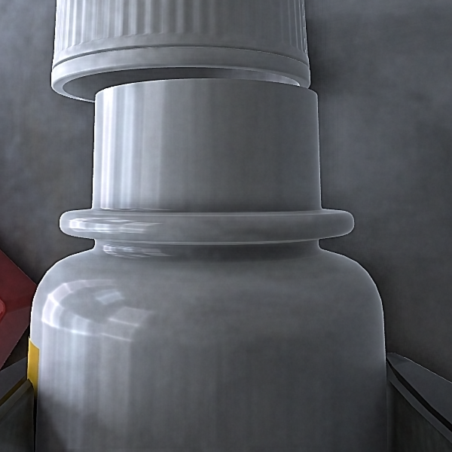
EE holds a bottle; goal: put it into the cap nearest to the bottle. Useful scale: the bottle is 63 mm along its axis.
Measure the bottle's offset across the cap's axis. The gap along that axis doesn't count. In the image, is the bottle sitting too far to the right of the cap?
Yes

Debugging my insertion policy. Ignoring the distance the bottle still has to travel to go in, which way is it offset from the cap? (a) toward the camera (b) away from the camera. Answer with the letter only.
a
